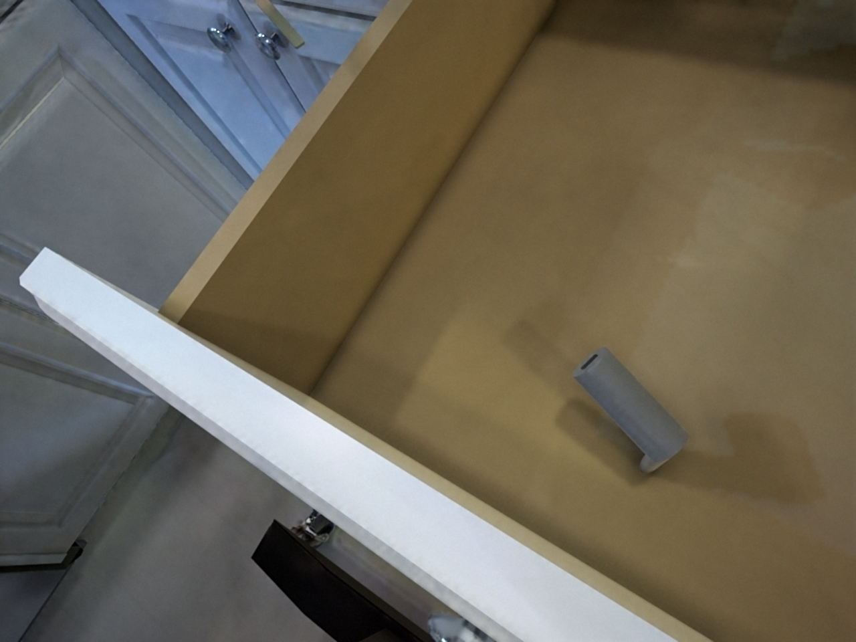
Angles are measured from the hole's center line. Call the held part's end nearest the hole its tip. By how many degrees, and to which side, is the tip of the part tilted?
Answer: 2° to the left
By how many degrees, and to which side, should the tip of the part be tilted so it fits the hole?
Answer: 2° to the right
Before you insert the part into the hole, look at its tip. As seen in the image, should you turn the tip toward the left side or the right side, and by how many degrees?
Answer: The right side, 2 degrees
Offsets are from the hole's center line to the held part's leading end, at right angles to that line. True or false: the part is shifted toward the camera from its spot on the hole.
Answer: False
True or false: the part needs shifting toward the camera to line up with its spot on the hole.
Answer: True
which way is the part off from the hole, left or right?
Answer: right
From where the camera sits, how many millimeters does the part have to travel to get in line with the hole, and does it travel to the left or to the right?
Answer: 2.9 mm, to the left
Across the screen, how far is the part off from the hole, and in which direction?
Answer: 2.9 mm to the right
